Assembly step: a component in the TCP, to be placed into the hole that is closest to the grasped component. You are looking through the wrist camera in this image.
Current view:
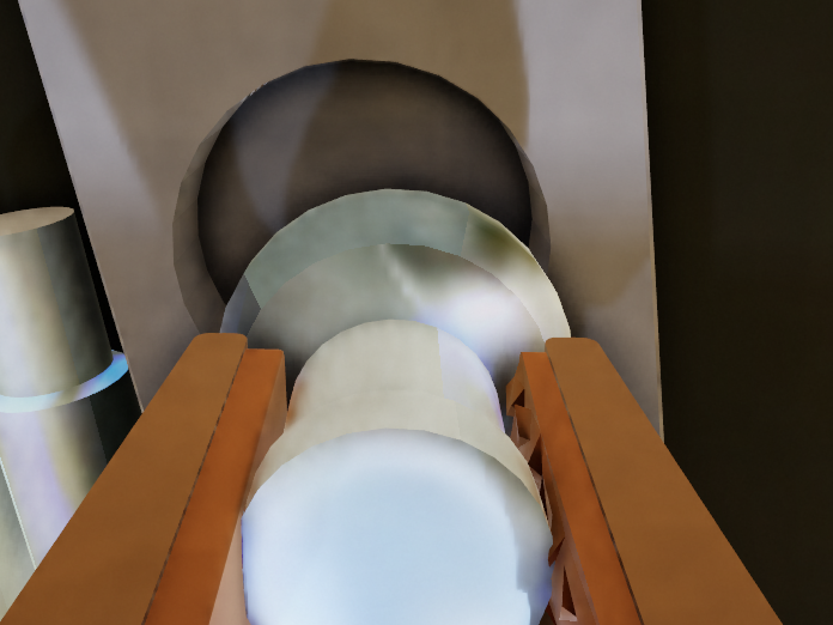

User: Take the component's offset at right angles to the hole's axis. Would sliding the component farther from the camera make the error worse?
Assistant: Yes

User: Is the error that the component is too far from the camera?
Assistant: Yes

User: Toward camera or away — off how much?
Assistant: 10.1 mm away from the camera.

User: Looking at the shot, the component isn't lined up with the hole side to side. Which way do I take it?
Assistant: Left
